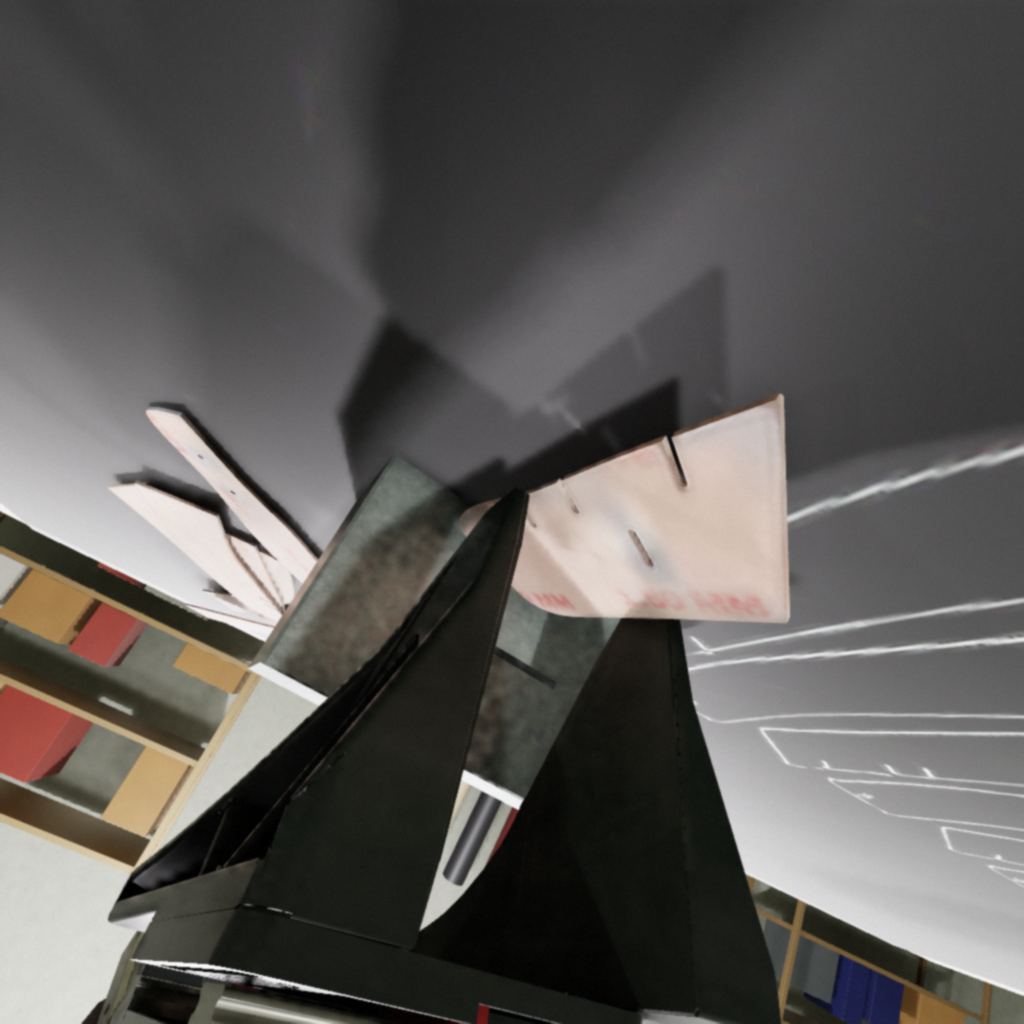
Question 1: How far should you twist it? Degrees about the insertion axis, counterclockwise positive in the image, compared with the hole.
+12

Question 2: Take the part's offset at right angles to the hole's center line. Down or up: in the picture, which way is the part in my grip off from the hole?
up

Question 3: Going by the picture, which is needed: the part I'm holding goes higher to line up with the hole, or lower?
lower

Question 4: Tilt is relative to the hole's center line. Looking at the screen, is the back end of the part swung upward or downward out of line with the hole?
downward

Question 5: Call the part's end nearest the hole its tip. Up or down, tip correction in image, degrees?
Down 4°

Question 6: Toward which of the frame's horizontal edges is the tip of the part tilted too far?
Toward the top edge
